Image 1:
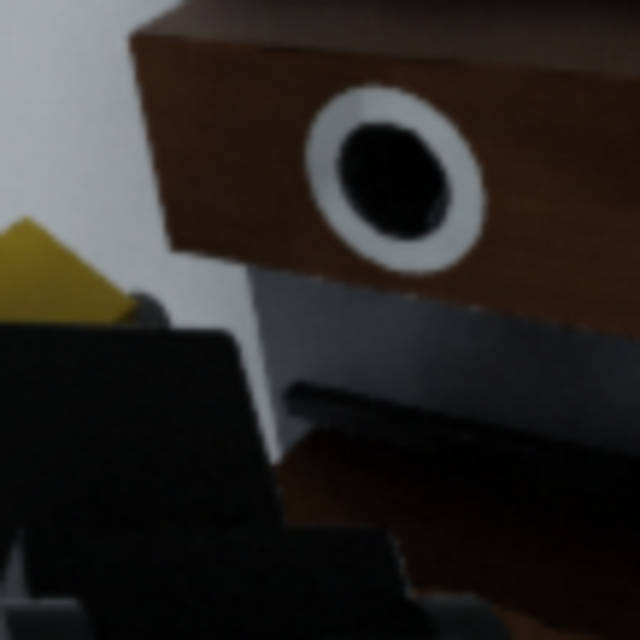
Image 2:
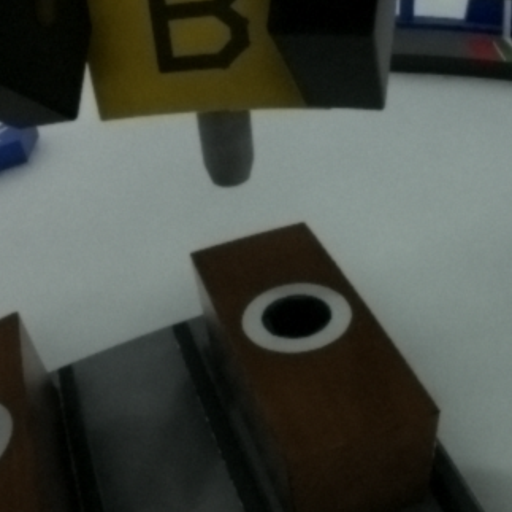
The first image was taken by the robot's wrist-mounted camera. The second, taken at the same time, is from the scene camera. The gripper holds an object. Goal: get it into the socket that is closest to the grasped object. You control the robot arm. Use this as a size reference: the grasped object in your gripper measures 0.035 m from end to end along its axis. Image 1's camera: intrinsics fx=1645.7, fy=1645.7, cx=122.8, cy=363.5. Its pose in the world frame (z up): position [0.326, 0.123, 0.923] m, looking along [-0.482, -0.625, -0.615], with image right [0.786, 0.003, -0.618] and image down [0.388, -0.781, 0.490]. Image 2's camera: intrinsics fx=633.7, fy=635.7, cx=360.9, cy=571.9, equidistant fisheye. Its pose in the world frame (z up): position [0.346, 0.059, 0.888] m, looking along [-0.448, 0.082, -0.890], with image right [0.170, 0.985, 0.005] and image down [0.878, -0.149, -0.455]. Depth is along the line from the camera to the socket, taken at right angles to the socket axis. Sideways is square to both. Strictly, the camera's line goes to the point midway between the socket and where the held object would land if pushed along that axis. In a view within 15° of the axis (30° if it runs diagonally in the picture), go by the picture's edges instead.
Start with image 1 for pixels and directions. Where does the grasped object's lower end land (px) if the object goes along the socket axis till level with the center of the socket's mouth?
[286, 212]

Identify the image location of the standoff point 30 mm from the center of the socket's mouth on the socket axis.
[123, 401]

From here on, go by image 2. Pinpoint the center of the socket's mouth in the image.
[296, 315]

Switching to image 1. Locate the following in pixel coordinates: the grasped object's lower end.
[149, 319]

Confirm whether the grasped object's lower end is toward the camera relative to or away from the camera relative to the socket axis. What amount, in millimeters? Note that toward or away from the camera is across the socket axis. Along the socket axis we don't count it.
away, 9.8 mm

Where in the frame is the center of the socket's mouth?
[393, 181]

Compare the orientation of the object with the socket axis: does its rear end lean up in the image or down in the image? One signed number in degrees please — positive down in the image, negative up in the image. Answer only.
-1

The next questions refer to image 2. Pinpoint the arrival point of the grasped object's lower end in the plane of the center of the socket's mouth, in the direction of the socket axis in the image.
[247, 284]

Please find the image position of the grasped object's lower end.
[231, 180]

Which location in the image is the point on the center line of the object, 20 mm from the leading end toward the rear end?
[213, 25]

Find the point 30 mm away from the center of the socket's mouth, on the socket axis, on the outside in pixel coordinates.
[278, 96]

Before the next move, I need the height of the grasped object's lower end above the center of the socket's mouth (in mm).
16.5 mm

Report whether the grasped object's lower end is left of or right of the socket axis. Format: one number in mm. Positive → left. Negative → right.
6.0

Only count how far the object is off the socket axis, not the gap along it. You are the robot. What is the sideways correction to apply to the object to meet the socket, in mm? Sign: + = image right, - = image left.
+6.0 mm

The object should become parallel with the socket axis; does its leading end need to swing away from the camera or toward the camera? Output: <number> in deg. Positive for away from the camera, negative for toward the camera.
1
